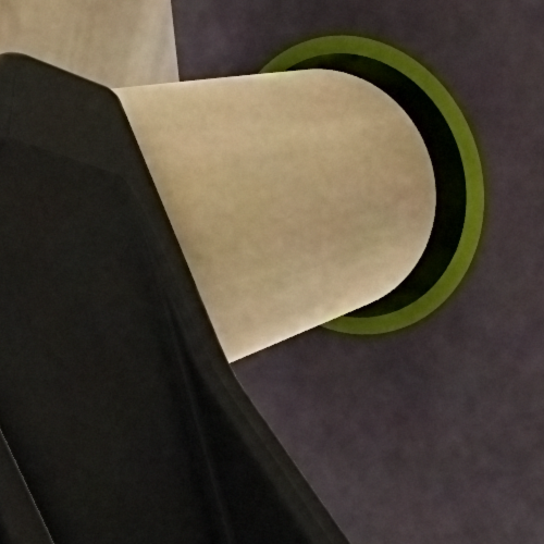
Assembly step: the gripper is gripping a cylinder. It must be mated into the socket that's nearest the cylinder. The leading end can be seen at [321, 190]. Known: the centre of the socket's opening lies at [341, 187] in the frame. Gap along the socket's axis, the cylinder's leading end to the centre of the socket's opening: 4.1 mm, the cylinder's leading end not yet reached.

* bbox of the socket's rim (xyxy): [235, 54, 465, 317]
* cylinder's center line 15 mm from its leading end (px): [260, 206]
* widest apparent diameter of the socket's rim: 267 px
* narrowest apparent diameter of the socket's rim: 226 px
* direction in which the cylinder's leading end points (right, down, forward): [0.66, -0.14, 0.74]
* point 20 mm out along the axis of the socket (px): [245, 212]
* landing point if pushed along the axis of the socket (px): [340, 185]
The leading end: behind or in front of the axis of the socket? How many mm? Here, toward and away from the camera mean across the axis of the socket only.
0 mm
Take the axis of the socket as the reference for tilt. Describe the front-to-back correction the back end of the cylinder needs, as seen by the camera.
Leaning away from the camera
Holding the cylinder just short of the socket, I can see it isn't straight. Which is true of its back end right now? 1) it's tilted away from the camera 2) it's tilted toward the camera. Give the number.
2
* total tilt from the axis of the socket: 6°
